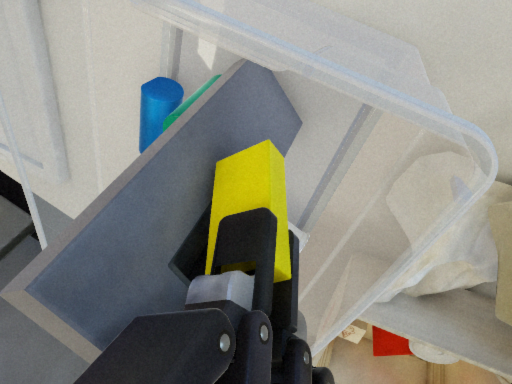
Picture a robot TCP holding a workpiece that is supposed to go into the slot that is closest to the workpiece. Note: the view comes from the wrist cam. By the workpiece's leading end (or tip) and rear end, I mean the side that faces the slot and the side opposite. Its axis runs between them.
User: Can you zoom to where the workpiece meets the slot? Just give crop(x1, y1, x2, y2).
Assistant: crop(100, 94, 390, 384)
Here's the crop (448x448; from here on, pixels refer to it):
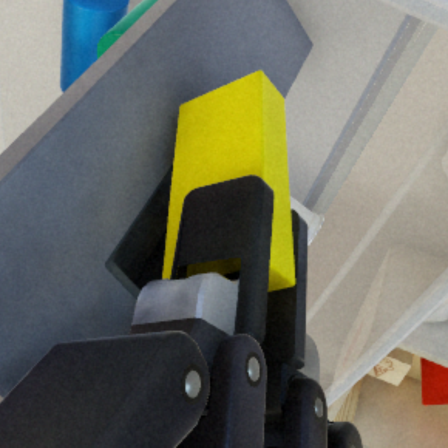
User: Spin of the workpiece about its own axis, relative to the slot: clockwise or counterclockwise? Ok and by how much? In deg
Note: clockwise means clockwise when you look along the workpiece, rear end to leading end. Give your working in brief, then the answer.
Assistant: Across its leading end, its midline runs from [177, 301] to [192, 117]
Matched to the slot, that would run from [153, 280] to [210, 139]
So it's rolled about 19° counterclockwise
Answer: Counterclockwise, 19°
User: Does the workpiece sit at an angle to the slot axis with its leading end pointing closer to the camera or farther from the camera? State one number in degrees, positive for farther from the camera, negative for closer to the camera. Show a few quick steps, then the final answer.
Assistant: If it were straight, the workpiece would be seen about 46° from end-on
It's seen about 58° from end-on
Its rear end leans 58 - 46 = 12° farther from the camera, so its leading end points closer to the camera
Answer: -12
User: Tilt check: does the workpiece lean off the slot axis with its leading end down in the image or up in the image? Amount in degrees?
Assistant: Down, 4°
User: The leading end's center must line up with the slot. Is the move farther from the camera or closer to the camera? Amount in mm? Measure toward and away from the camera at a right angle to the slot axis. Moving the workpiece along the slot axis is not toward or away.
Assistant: Farther, 7.0 mm
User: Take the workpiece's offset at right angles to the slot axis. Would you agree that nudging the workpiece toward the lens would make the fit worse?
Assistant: Yes
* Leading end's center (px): [186, 198]
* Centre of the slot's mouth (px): [187, 198]
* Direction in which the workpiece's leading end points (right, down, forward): [-0.85, 0.32, 0.42]
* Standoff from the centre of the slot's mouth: 6.1 mm
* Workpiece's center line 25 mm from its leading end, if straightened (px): [256, 181]
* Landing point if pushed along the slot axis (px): [170, 202]
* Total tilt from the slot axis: 13°
